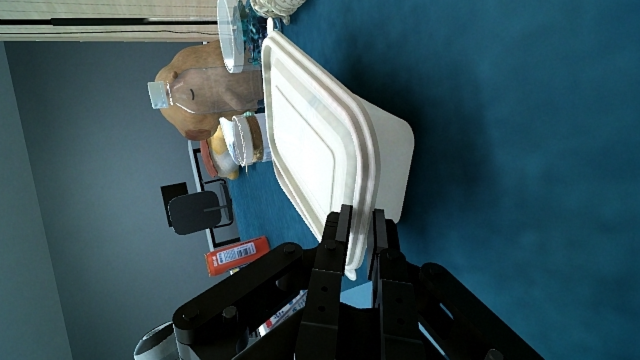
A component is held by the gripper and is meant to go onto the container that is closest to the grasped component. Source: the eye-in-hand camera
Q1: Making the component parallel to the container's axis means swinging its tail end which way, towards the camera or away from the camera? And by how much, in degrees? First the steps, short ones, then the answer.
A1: If it were straight, the component would be seen about 68° from end-on
It's seen about 70° from end-on
Its tail end leans 70 - 68 = 2° away from the camera, so its leading end points towards the camera
Answer: towards, 2°
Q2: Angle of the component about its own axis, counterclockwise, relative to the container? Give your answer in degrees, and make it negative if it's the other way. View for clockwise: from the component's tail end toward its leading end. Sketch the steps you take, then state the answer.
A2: Across its leading end, its midline runs from (306, 203) to (311, 50)
Matched to the container, that would run from (311, 211) to (303, 46)
So it's rolled about 10° clockwise
Answer: -10
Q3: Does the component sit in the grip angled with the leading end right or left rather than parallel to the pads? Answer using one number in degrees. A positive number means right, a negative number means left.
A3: 57
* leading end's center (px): (308, 140)
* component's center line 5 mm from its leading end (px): (302, 141)
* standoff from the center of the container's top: 5.8 mm
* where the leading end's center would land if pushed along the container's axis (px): (315, 139)
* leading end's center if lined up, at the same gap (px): (296, 157)
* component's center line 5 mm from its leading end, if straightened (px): (302, 141)
